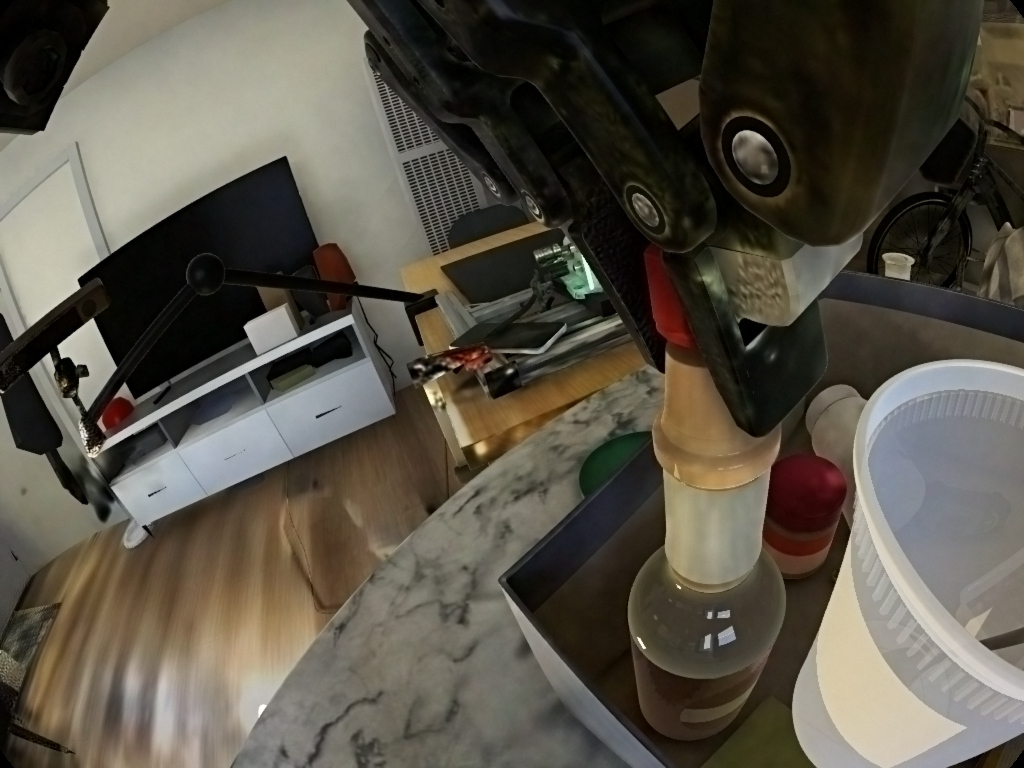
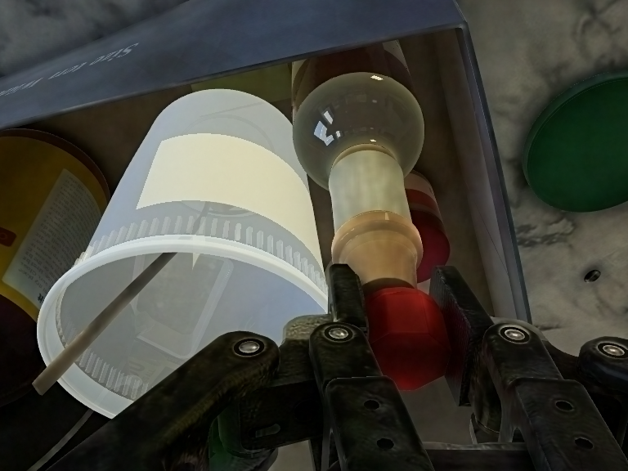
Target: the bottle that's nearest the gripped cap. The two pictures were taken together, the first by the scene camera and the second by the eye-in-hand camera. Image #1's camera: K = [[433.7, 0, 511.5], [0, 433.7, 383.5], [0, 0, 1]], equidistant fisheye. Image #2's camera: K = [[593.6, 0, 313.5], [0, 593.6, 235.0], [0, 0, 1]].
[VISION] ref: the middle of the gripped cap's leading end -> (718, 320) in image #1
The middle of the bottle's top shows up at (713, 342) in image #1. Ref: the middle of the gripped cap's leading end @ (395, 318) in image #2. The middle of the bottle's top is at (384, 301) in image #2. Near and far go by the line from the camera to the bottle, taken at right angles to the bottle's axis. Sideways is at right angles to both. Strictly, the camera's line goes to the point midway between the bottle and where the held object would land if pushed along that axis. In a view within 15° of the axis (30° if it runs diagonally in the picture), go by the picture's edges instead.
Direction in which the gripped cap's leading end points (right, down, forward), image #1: [0.25, 0.85, 0.46]
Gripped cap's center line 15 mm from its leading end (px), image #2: (402, 363)
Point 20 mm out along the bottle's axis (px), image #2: (394, 362)
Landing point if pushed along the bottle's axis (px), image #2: (394, 312)
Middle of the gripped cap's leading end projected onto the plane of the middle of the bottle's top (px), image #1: (719, 329)

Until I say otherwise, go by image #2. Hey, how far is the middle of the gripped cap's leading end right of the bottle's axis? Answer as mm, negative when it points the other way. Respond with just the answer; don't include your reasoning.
2.0

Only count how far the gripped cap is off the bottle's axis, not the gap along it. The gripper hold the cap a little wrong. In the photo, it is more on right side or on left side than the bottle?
Right side

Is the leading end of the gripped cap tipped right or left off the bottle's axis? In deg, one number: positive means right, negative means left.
1

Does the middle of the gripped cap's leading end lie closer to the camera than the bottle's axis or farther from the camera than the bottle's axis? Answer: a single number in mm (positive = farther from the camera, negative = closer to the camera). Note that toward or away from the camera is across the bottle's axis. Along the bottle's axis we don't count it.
4.8

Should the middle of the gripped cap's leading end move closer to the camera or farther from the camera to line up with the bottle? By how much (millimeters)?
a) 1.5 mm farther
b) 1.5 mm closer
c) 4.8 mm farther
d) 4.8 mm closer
d

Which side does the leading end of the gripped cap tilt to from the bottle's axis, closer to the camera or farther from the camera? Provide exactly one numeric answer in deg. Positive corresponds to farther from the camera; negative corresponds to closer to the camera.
-1
